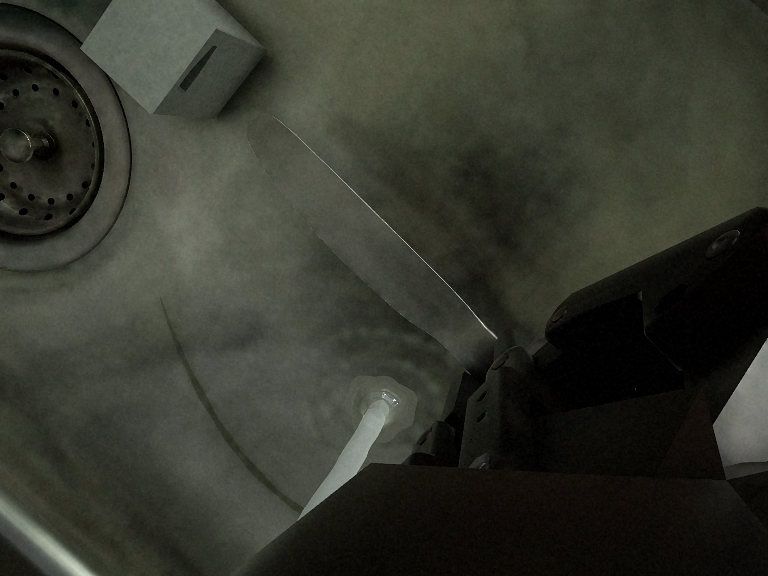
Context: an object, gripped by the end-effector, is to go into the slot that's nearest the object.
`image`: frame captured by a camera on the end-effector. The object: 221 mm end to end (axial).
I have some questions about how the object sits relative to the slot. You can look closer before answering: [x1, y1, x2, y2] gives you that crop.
[100, 0, 390, 290]
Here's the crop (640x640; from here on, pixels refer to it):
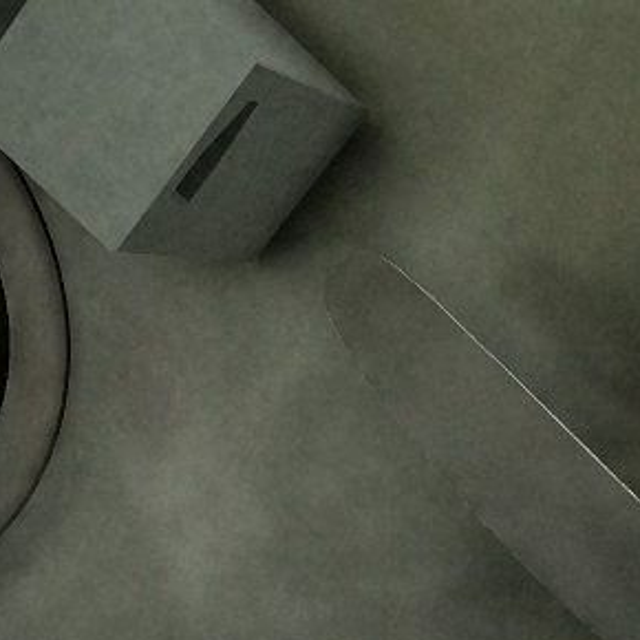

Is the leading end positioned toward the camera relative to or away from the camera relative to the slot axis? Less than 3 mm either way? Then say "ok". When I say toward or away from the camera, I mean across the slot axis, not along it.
ok

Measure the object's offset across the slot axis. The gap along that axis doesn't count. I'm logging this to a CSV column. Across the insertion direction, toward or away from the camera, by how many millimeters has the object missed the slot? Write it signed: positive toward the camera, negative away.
2.3

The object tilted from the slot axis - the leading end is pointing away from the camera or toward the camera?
Away

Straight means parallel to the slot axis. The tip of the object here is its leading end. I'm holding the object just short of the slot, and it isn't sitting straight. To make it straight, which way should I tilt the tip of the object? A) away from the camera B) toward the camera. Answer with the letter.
B
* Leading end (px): (331, 266)
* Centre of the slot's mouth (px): (213, 153)
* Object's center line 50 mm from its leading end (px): (564, 500)
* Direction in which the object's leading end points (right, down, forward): [-0.70, -0.71, 0.11]
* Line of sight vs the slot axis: 69°
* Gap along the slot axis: 24.4 mm
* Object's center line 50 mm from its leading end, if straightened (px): (576, 499)
